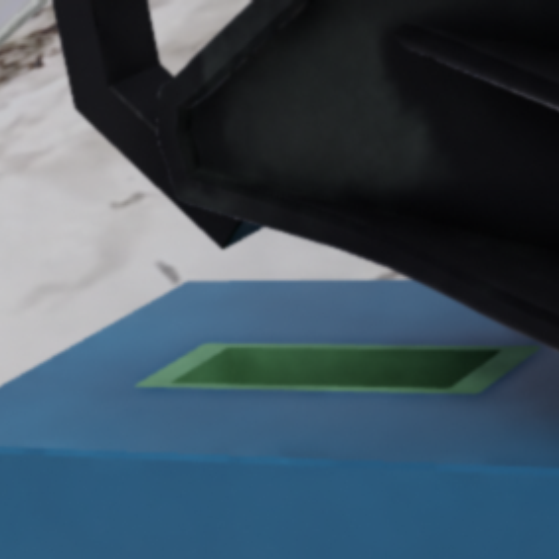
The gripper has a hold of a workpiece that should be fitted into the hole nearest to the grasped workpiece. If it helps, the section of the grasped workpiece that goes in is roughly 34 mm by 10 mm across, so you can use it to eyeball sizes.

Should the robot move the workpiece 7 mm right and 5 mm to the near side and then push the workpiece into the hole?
No. Roll the workpiece 2° counterclockwise, as seen from its tail end. Then make that move, and push it straight in.
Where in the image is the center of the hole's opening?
(332, 367)
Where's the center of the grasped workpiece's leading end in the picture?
(246, 236)
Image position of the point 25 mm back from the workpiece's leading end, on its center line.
(204, 19)
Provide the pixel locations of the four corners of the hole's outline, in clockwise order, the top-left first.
(169, 383), (227, 347), (502, 350), (449, 388)
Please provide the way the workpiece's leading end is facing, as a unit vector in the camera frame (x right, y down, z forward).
[0.19, 0.94, 0.29]
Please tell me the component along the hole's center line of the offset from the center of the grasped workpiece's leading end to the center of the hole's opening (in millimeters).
15 mm
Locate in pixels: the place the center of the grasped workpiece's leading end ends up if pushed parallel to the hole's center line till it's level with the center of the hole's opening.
(269, 364)
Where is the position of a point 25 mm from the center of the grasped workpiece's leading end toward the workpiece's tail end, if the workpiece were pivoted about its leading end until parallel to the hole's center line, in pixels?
(207, 18)
